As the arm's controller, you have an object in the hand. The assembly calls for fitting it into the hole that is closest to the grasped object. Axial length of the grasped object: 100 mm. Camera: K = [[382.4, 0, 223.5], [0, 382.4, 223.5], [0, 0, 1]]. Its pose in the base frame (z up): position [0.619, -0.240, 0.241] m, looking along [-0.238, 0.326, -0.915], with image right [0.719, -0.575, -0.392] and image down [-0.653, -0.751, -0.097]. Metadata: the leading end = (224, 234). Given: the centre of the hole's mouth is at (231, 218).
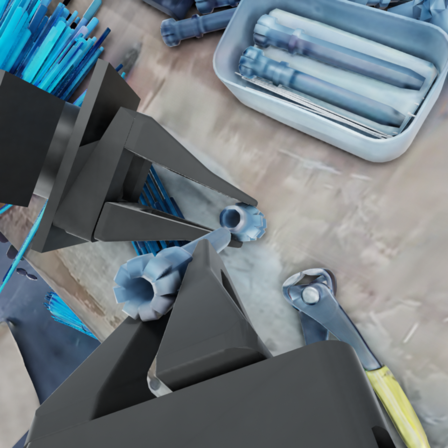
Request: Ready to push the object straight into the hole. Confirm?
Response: Not yet. Tilt the object's rear end 10° up in the image and 12° away from the camera, pivoting on its leading end. Move the object 9.3 mm up in the image and 2.2 mm away from the camera. Then slide it straight in.
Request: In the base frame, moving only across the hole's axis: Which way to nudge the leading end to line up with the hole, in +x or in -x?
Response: +x
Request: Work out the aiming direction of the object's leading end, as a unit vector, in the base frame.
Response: [0.02, 0.27, -0.96]
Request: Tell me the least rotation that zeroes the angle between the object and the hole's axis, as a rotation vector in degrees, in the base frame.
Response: [-16, 1, 0]
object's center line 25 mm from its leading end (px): (212, 243)
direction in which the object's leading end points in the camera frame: [0.23, -0.12, 0.97]
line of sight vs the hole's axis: 23°
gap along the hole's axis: 8.7 mm
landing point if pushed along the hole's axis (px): (230, 235)
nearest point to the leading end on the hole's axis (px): (225, 216)
